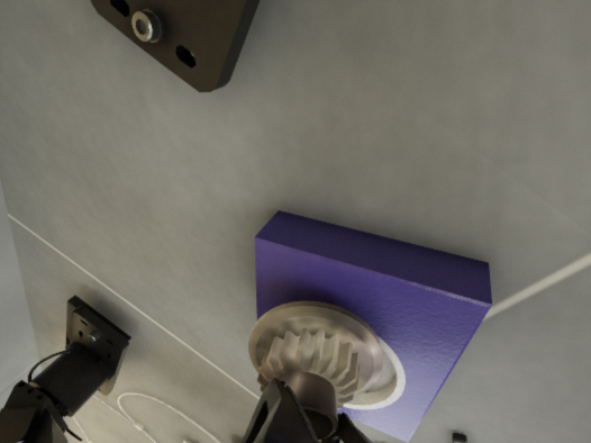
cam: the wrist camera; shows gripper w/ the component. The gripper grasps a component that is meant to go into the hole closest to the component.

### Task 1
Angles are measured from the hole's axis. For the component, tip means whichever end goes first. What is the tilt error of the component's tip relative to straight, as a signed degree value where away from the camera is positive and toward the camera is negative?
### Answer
+6°
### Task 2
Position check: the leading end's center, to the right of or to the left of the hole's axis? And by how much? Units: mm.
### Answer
Left, 14.6 mm
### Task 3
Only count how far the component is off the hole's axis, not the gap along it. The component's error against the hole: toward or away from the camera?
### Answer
Toward
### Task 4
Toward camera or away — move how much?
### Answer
23.3 mm away from the camera.
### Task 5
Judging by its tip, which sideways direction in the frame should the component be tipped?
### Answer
Right
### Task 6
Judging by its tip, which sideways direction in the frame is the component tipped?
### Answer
Left
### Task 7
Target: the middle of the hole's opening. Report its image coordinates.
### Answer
(334, 365)
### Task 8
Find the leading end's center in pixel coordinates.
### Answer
(313, 351)
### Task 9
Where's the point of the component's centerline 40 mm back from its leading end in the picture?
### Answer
(305, 413)
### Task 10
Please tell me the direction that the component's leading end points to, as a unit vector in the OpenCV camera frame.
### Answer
[0.19, -0.54, 0.82]
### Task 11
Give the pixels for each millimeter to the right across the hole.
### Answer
1.6
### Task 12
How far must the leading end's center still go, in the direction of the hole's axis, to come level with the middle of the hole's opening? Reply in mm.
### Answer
13.2 mm
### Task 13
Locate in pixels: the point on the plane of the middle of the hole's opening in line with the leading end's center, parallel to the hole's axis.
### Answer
(320, 335)
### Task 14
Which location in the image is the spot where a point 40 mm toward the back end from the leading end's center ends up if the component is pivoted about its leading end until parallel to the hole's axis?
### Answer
(287, 411)
